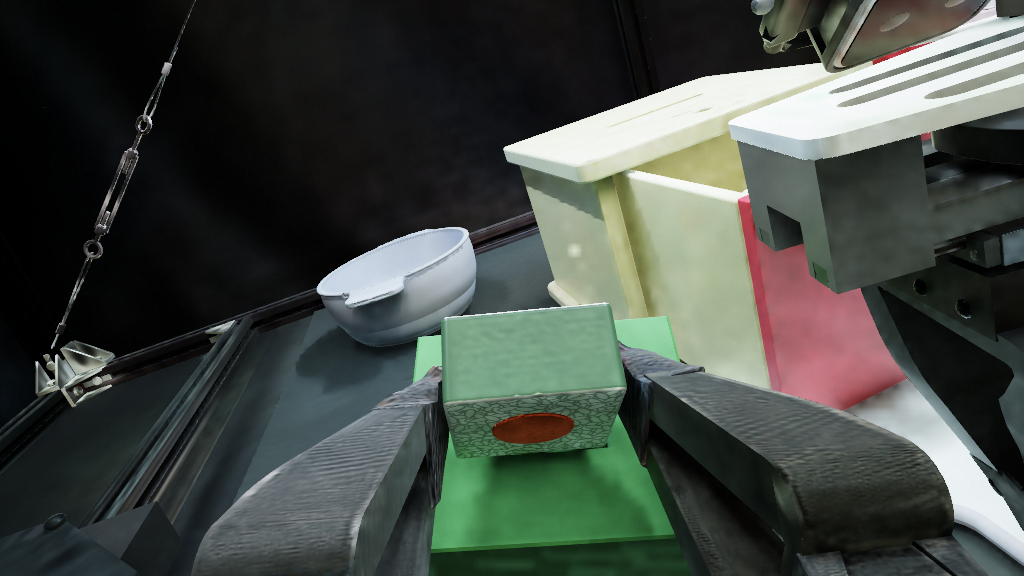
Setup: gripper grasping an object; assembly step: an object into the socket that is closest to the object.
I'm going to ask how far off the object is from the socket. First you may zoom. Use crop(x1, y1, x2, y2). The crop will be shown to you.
crop(390, 280, 680, 570)
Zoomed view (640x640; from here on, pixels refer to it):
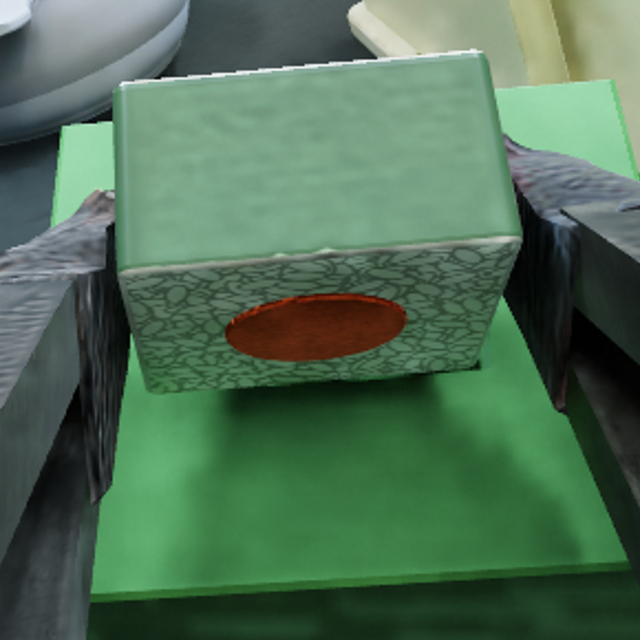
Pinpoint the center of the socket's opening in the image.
[326, 297]
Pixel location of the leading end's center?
[302, 292]
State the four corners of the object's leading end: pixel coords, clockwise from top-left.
[140, 220], [447, 194], [476, 369], [146, 398]
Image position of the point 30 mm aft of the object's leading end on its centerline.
[303, 186]
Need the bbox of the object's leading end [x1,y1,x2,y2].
[140, 194, 476, 398]
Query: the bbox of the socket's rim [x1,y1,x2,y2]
[169, 208, 495, 393]
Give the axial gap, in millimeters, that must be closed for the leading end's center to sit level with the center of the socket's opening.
9.3 mm
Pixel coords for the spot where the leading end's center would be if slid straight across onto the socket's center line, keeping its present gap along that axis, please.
[320, 256]
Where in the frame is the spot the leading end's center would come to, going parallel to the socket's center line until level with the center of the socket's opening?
[309, 332]
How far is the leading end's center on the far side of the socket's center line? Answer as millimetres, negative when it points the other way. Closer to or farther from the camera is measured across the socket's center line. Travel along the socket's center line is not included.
-4.4
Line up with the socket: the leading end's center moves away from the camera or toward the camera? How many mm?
away, 4.4 mm
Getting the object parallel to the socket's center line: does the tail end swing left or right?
left
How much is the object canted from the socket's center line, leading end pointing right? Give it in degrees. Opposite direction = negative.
-4
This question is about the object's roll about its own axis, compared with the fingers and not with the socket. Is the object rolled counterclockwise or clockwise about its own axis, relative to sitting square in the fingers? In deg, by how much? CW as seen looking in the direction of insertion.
clockwise, 1°
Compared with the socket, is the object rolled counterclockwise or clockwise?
counterclockwise
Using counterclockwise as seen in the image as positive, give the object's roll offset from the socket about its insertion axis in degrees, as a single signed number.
3
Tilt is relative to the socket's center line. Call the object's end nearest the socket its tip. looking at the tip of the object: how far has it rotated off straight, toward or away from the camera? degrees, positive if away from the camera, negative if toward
+12°
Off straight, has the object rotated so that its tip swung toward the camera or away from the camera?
Away from the camera
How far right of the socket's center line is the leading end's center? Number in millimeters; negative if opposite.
-2.7
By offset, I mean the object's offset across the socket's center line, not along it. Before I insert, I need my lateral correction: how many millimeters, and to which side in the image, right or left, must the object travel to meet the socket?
2.7 mm, right
